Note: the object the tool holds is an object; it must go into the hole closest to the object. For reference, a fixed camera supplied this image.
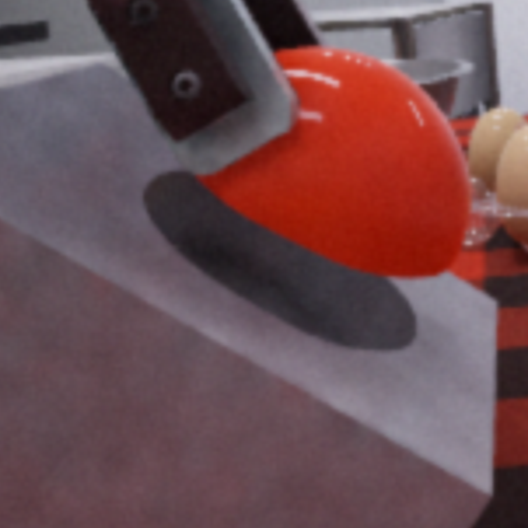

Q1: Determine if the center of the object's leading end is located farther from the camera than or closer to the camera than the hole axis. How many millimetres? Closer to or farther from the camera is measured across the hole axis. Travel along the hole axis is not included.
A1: closer, 1.8 mm
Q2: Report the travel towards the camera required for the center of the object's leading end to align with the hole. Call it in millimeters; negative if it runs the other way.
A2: -1.8
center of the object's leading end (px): (320, 195)
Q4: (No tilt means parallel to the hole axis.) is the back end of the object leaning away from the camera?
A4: no
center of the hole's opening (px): (287, 259)
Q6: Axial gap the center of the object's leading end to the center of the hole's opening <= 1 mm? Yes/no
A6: no
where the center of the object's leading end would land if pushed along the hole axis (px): (278, 258)
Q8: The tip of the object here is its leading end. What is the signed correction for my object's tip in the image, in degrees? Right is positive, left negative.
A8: -4°
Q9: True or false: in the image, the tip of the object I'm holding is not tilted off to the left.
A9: True
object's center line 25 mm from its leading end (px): (377, 91)
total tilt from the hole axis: 8°
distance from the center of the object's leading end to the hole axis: 2.3 mm
